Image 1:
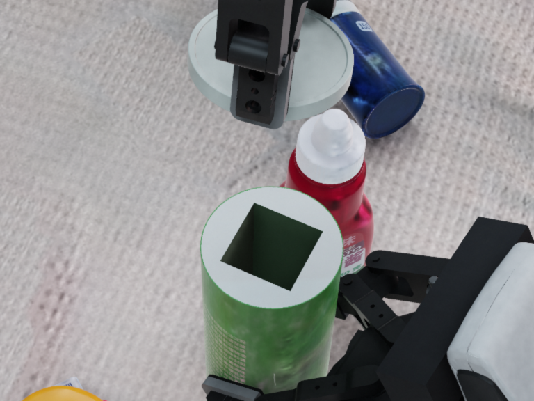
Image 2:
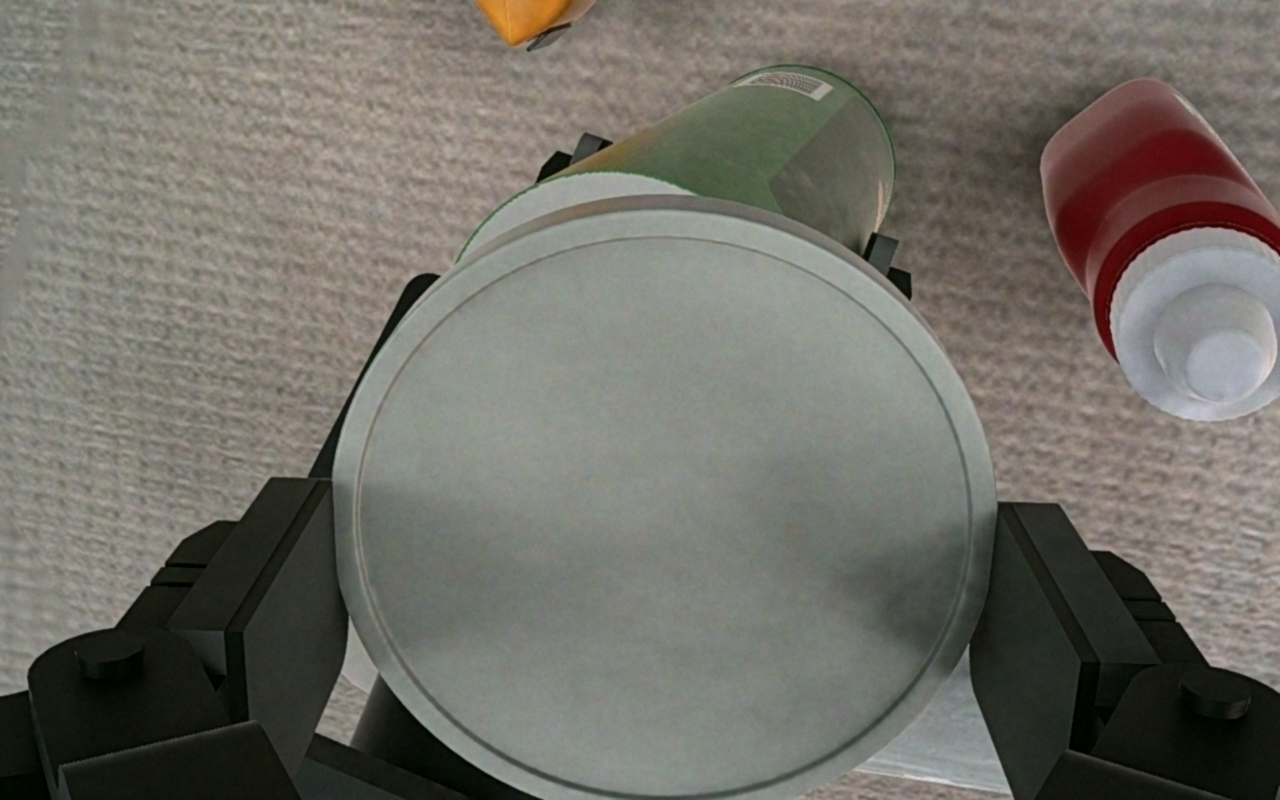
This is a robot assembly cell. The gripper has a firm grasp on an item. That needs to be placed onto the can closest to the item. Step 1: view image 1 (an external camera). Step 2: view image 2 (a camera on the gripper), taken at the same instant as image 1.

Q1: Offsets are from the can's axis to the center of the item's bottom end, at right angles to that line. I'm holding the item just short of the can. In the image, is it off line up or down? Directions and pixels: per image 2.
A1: up

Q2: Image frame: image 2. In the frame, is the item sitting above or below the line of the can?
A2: Above

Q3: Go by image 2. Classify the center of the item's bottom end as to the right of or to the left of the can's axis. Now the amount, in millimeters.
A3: 29.5 mm right

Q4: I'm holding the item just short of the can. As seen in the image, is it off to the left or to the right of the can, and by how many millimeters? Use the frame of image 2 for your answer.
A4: To the right, 29.5 mm

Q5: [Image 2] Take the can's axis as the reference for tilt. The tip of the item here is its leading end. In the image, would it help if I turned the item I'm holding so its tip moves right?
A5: Yes

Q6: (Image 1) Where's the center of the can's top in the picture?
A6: (272, 245)

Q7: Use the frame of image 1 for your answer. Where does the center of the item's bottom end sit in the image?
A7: (269, 65)

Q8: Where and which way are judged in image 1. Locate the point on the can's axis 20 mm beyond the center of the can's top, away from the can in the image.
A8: (273, 222)

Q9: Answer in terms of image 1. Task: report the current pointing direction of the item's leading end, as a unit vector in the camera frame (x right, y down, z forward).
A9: [-0.09, 0.70, 0.71]

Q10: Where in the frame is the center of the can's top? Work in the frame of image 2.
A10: (614, 358)

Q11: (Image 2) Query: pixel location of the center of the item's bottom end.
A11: (662, 508)

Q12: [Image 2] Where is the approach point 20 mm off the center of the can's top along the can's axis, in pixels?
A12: (583, 393)

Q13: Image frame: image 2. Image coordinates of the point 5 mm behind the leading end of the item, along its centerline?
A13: (661, 527)

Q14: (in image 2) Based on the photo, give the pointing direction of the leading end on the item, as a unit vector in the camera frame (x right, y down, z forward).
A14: [0.04, -0.33, 0.94]

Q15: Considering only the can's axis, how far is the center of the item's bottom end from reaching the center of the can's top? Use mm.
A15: 91.7 mm

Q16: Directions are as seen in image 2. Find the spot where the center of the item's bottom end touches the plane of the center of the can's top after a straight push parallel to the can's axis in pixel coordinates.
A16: (783, 299)

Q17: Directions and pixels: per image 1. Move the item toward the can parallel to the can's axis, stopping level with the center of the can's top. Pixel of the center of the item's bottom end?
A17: (263, 188)

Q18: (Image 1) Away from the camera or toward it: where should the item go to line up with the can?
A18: Toward it
